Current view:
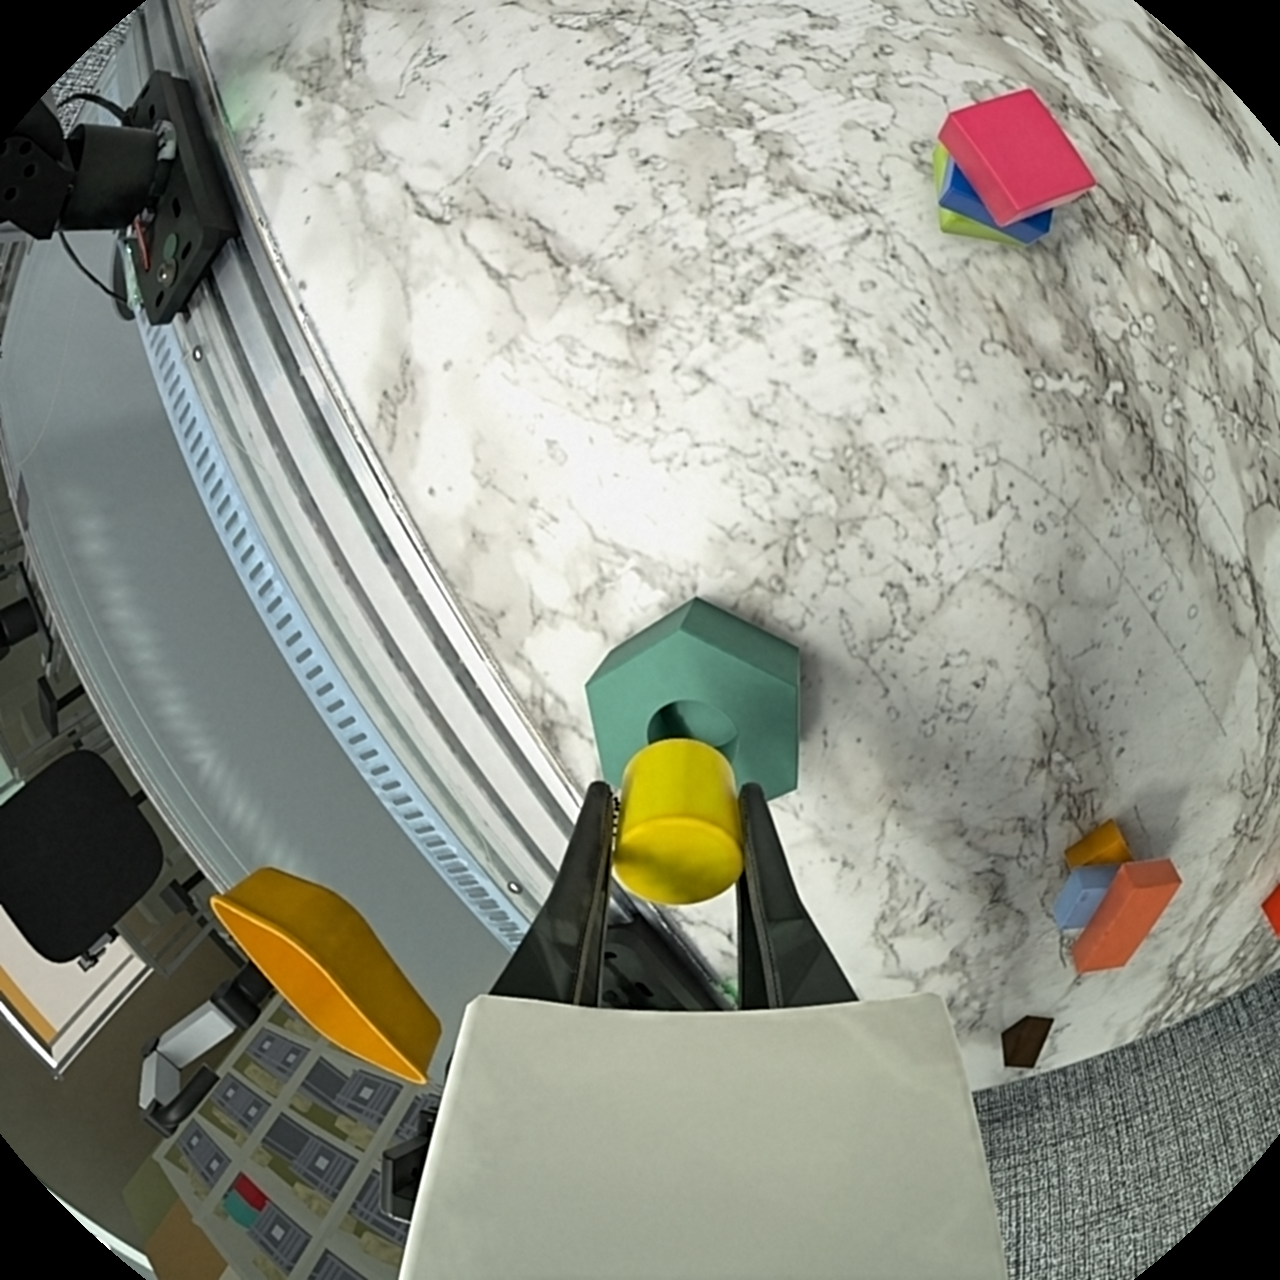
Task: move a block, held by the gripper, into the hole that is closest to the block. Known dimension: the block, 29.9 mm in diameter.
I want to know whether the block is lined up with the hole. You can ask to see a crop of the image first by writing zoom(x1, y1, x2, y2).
zoom(480, 540, 890, 950)
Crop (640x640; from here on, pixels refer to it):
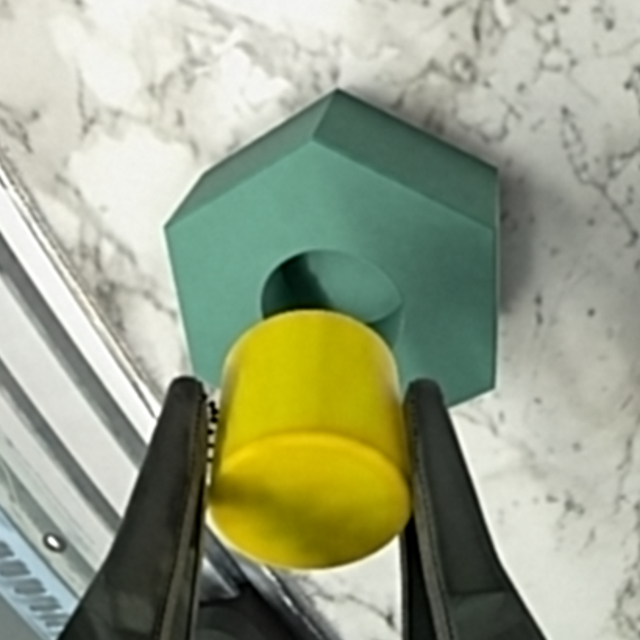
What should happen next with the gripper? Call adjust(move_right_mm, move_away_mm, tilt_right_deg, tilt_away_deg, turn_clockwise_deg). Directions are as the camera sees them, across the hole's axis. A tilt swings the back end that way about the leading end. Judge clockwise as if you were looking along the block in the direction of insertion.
adjust(-0.1, 12.0, -12, 3, 0)
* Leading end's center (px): (309, 379)
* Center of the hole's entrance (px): (331, 312)
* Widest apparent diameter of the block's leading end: 173 px
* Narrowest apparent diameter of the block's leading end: 134 px
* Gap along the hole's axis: 37.5 mm
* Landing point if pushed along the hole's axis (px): (346, 267)
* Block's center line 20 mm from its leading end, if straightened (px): (282, 457)
